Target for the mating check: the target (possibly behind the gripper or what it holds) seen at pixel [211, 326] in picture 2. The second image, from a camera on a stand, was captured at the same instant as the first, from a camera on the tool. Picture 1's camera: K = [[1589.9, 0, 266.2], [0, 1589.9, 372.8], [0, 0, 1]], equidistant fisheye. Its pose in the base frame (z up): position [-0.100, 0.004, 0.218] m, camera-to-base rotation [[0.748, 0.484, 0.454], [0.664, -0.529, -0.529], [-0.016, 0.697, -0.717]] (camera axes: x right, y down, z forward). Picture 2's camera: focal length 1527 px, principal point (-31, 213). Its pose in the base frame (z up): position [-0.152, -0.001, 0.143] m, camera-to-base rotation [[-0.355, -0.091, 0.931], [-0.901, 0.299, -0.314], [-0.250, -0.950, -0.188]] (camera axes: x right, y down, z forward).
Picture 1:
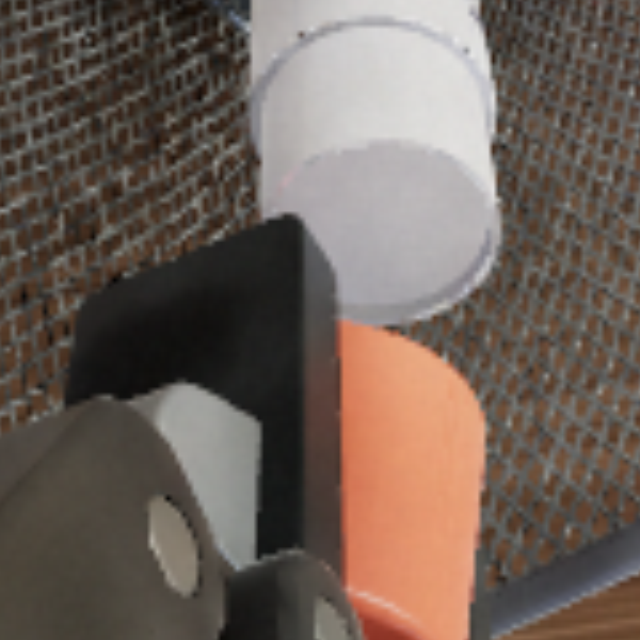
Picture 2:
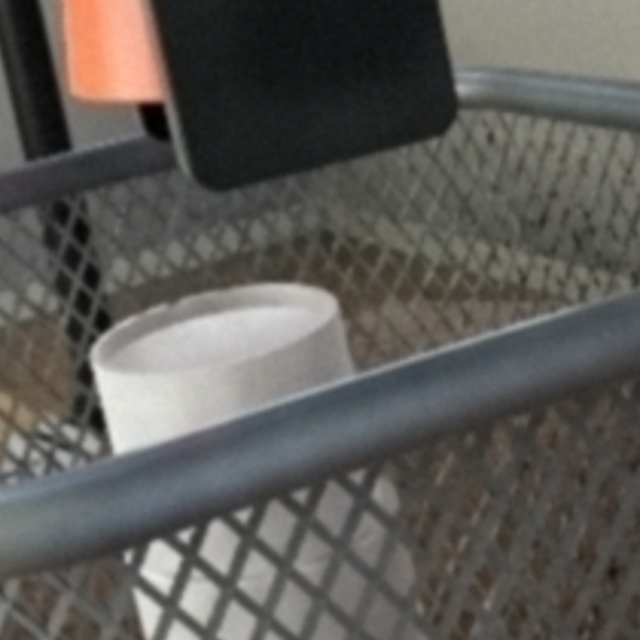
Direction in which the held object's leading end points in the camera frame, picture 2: [0.10, 0.98, 0.18]
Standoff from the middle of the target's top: 22 mm
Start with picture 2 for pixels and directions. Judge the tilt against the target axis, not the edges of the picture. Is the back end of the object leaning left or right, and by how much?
Right, 9°
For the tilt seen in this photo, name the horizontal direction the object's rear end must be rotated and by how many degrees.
Left, 9°
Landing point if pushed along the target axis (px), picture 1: (327, 260)
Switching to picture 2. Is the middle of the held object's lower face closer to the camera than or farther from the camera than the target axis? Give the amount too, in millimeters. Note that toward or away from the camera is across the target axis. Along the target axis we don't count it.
Farther, 1 mm
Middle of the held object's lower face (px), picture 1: (330, 423)
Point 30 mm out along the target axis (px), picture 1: (393, 471)
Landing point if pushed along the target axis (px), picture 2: (272, 310)
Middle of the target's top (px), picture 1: (380, 237)
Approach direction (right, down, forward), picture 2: [0.25, 0.95, 0.19]
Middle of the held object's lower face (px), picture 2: (220, 81)
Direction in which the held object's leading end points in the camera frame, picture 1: [0.15, -0.75, 0.65]
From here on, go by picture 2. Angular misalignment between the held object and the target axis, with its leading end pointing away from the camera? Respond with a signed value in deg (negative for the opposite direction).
-2
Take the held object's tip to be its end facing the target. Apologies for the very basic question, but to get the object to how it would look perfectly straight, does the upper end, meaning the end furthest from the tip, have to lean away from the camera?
No
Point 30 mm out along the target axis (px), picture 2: (136, 7)
